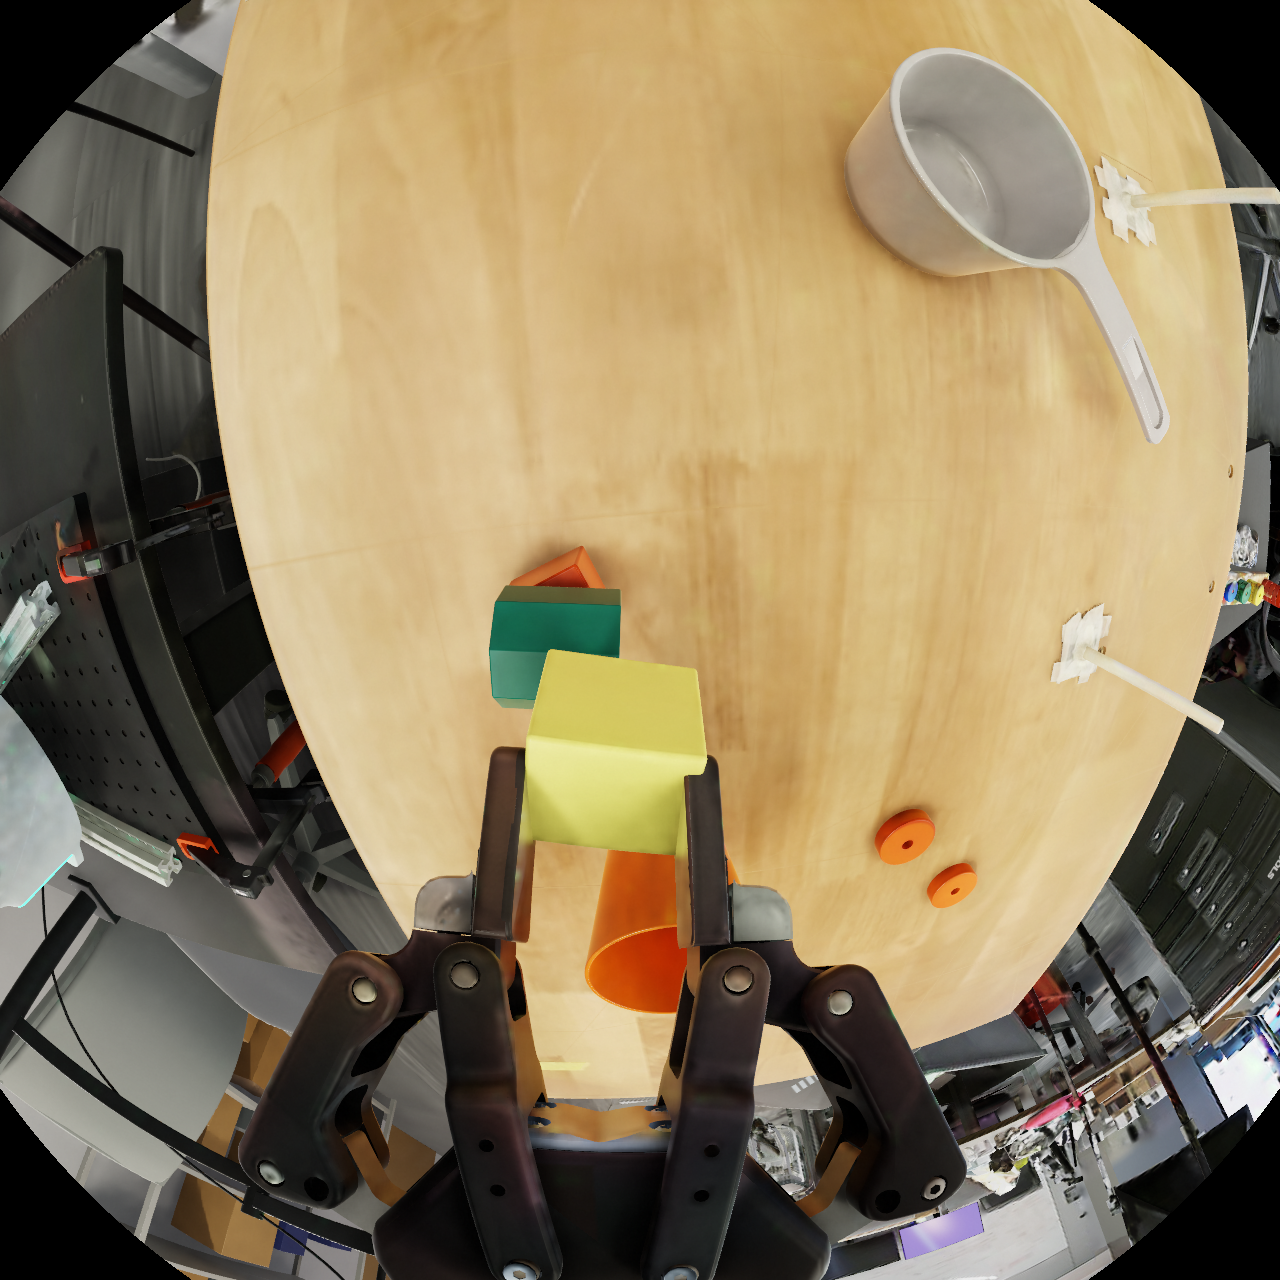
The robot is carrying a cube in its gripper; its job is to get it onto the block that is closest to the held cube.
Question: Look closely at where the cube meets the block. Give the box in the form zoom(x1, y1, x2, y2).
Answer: zoom(380, 490, 880, 990)
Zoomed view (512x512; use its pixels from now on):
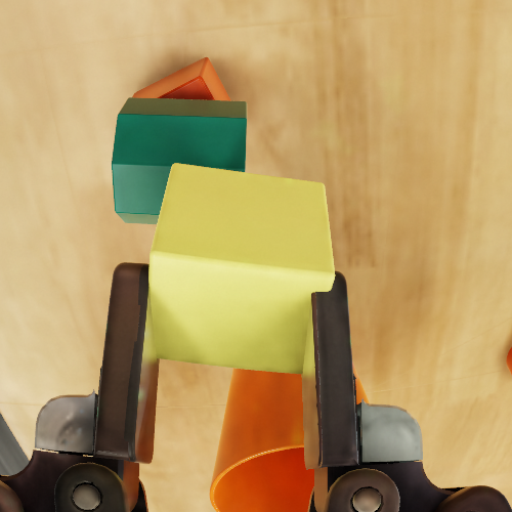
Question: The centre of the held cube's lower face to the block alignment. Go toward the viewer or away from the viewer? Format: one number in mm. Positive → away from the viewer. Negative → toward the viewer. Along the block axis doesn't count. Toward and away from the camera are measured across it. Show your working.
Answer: Leading end at (239, 227), block at (177, 192)
Gap along the axis ≈ 28.3 mm
Pushed straight on, it lands at (241, 174)
Its miss has a component of 26.5 px toward the viewer
Scale that way ≈ 3.17 px/mm
Offset = 26.5 / 3.17 = 8.4 mm
=> 8.4
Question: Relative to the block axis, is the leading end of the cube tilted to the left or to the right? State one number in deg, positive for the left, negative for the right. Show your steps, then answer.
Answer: Leading end at (239, 227)
20 mm back along its center line: (237, 281)
If it were straight, that would be at (238, 279)
The difference has a component of 0.8 px to the left
At about 4.95 px/mm, that's 0.8 / 4.95 = 0.2 mm
Its back end leans asin(0.2 / 20) = 1° that way, so its leading end points to the right
=> -1
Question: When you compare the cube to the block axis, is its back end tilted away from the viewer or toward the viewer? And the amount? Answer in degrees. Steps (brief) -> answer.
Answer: Leading end at (239, 227)
20 mm back along its center line: (237, 281)
If it were straight, that would be at (238, 279)
The difference has a component of 2.5 px away from the viewer
At about 3.94 px/mm, that's 2.5 / 3.94 = 0.6 mm
Its back end leans asin(0.6 / 20) = 2° that way, so its leading end points toward the viewer
=> 2° away
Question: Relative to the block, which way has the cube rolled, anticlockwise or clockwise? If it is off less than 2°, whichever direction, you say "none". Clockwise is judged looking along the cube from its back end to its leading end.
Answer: Clockwise
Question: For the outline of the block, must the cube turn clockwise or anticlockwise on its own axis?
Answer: Anticlockwise
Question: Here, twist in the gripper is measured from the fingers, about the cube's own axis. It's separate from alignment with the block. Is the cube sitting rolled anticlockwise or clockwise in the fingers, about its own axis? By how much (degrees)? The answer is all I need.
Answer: 7° clockwise
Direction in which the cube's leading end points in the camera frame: [-0.02, -0.43, 0.90]
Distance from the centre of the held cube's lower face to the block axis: 18.9 mm
